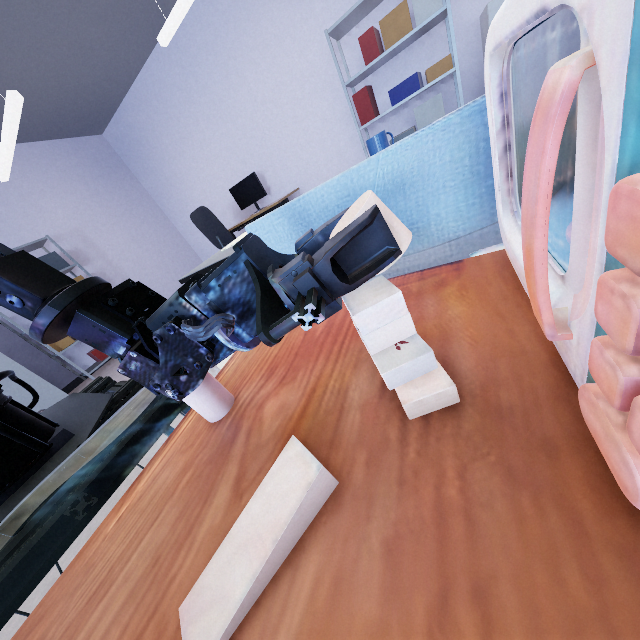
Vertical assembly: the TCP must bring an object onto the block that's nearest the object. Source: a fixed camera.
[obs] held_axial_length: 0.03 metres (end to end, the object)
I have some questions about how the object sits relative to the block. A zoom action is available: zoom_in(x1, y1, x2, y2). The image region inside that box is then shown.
zoom_in(310, 150, 560, 400)
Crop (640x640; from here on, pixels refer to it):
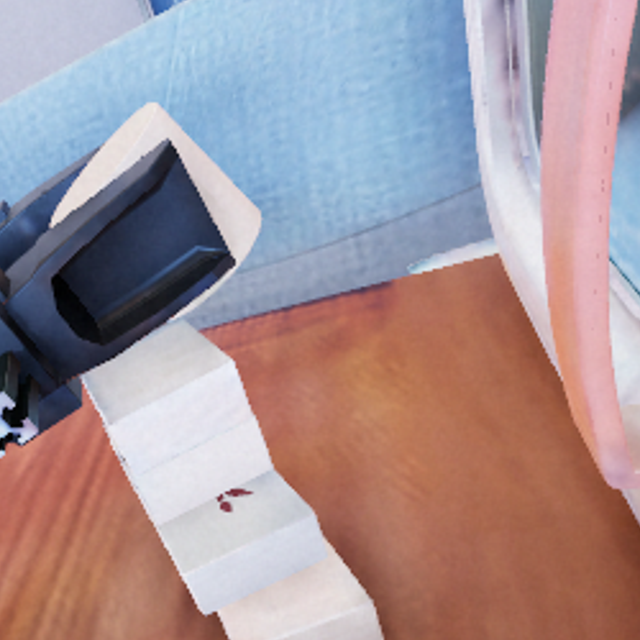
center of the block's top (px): [147, 366]
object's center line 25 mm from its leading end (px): [116, 183]
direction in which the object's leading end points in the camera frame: [0.77, 0.56, 0.32]
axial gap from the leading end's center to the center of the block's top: 17.6 mm
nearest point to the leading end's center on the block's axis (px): [119, 302]
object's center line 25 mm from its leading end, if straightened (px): [161, 149]
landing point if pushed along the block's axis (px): [226, 334]
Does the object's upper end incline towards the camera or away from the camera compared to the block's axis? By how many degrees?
away, 0.7°
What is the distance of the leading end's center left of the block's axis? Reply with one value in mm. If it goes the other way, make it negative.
-18.6
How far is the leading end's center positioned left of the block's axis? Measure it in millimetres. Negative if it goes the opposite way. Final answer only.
-18.6
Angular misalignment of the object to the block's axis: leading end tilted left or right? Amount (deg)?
right, 23.2°
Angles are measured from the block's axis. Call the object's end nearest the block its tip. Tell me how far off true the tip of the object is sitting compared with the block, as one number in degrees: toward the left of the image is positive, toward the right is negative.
-23.2°
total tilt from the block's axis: 23.2°
